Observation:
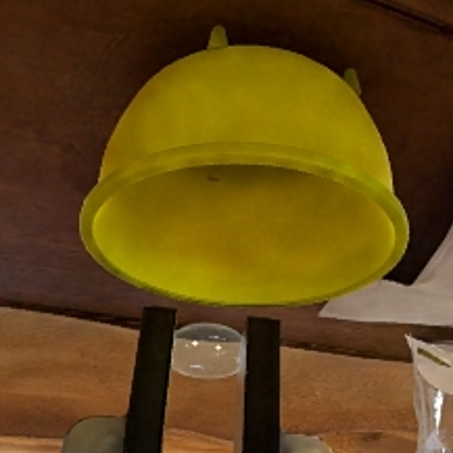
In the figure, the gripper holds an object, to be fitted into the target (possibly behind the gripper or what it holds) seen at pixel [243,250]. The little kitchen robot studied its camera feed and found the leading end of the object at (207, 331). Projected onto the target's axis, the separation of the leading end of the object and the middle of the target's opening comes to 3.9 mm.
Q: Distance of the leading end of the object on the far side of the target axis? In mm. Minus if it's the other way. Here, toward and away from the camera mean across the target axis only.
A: 34.2

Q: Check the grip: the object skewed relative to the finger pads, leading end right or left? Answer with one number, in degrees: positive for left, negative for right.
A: 2

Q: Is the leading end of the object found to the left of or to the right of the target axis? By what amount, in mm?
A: left, 6.5 mm

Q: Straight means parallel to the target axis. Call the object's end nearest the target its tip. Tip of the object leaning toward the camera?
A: No

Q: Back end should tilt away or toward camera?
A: away

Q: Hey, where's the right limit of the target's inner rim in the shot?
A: (390, 257)

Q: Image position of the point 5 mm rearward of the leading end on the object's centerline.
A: (207, 350)

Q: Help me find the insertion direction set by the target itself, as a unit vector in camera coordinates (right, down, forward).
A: [0.06, -0.91, 0.41]

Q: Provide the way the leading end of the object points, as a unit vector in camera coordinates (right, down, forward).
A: [0.04, -0.83, 0.56]

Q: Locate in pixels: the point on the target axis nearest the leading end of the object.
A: (242, 269)

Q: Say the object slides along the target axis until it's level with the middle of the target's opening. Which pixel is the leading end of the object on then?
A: (208, 315)
